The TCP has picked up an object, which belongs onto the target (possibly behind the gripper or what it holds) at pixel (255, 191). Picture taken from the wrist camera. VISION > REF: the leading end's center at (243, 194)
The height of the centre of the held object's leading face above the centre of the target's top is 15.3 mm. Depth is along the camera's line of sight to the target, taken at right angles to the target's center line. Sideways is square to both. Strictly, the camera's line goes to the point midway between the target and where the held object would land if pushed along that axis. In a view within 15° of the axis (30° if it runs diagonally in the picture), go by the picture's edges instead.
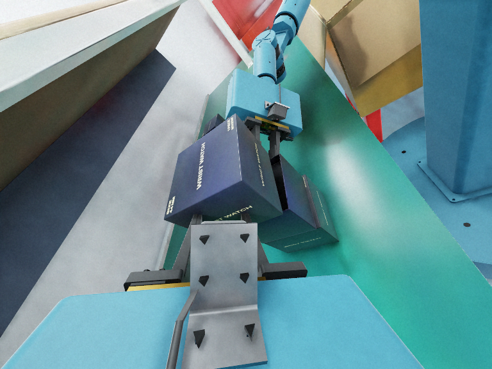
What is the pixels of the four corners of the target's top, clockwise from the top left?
(233, 179), (280, 152), (290, 209), (230, 231)
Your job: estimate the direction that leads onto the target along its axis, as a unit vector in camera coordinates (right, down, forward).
[0.66, 0.46, 0.60]
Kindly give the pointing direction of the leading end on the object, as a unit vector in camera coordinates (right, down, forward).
[0.56, 0.46, 0.68]
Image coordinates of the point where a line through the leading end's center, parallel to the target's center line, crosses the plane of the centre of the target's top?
(250, 199)
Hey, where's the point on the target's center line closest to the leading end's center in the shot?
(248, 186)
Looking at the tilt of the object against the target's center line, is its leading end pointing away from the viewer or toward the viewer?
away
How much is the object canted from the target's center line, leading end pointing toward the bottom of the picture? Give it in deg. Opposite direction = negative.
3
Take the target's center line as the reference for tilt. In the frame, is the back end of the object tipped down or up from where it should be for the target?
up
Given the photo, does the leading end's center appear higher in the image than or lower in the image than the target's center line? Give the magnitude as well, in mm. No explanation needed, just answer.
12.7 mm lower
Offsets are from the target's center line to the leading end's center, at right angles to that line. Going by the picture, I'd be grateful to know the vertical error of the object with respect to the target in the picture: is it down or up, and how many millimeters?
Down, 12.7 mm
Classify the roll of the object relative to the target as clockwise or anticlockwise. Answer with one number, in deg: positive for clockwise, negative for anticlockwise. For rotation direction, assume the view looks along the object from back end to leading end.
-4
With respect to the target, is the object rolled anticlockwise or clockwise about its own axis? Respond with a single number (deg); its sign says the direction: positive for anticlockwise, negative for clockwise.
4
